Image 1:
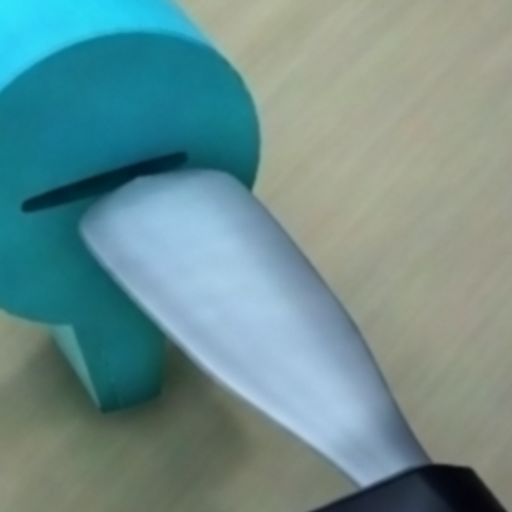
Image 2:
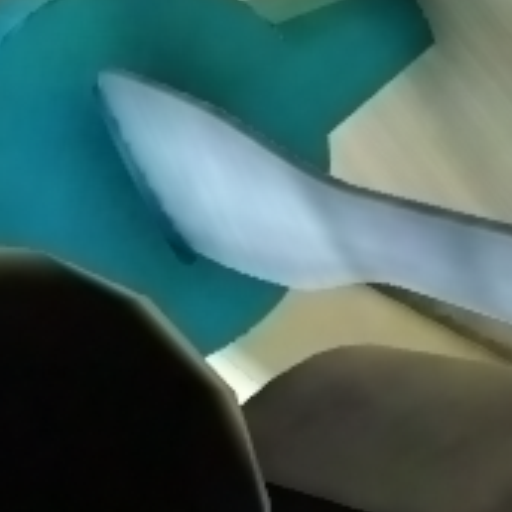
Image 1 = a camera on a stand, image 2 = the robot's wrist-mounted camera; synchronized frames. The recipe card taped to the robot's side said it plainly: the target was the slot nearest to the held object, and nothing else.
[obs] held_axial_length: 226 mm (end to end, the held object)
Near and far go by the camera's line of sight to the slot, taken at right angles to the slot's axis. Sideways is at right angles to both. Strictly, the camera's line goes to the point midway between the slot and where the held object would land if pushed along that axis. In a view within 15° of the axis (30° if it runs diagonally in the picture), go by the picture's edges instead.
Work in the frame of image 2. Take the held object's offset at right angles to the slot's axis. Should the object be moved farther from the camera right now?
Yes
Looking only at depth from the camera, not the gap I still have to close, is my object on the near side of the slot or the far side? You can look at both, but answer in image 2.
It's on the near side.
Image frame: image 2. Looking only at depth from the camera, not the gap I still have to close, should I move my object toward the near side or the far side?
Toward the far side.
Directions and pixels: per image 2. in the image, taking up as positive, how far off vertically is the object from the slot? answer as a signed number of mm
+1.5 mm
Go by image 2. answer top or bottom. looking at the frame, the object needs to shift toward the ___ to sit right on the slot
bottom
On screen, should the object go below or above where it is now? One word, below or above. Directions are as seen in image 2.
below
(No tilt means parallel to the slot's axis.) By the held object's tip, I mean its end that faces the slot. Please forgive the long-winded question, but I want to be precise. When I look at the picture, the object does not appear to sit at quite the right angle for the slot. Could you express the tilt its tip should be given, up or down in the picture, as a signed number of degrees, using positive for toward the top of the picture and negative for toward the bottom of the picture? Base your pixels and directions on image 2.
+3.2°
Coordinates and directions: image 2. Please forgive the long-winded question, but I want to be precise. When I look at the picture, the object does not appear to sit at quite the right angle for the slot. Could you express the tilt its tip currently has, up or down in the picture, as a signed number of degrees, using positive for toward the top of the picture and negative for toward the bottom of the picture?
-3.2°
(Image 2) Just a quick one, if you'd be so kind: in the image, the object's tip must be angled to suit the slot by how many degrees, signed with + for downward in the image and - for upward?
-3.2°
